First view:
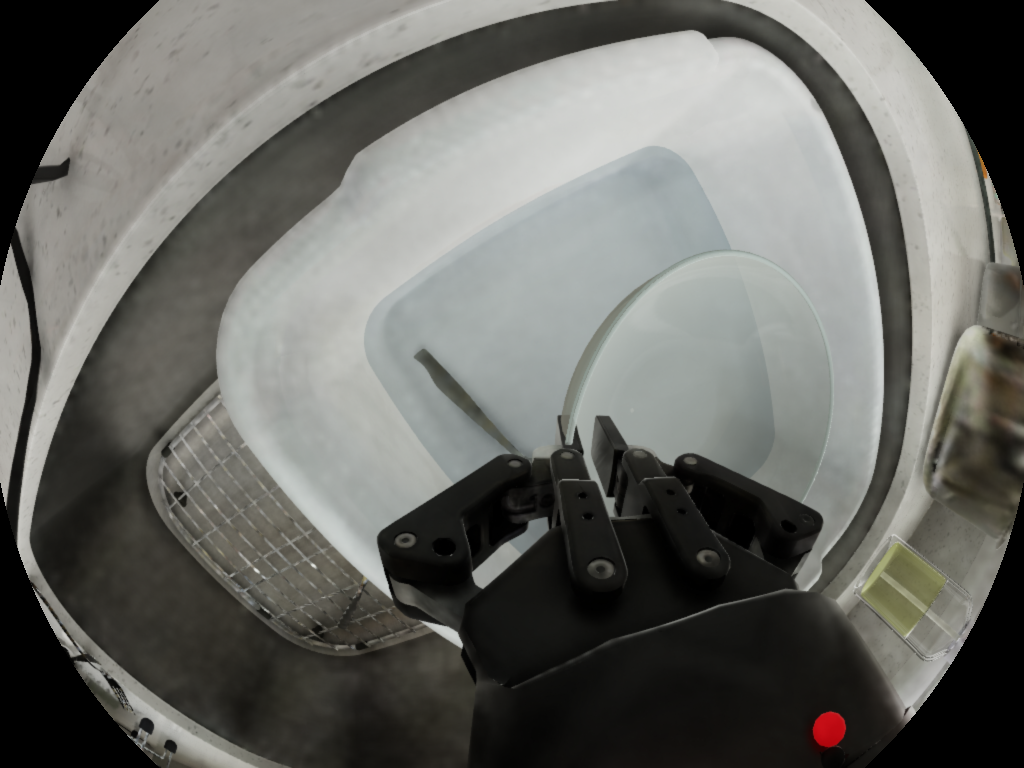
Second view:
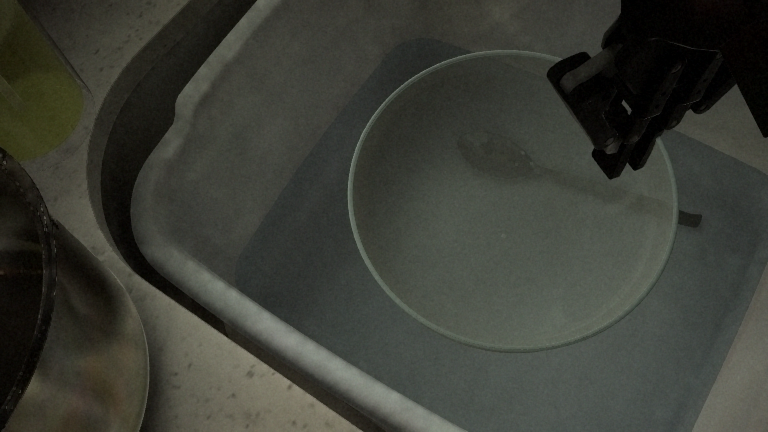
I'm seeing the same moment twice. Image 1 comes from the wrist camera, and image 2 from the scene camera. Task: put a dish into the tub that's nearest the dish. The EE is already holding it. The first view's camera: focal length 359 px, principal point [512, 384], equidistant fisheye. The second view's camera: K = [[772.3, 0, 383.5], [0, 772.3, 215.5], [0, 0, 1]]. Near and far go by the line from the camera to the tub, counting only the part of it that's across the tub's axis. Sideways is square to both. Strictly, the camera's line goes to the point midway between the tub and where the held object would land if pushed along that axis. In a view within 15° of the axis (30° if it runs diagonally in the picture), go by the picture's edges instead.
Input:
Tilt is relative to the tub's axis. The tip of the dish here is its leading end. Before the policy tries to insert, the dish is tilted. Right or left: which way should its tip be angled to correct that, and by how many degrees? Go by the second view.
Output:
Right, 4.3 degrees
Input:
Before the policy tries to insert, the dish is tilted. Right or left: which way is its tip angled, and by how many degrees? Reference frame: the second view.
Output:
Left, 4.3 degrees
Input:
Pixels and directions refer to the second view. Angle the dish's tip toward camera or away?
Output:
toward
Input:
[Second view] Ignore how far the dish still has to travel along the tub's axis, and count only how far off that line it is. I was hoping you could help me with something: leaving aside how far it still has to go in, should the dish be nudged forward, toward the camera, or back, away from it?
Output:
back
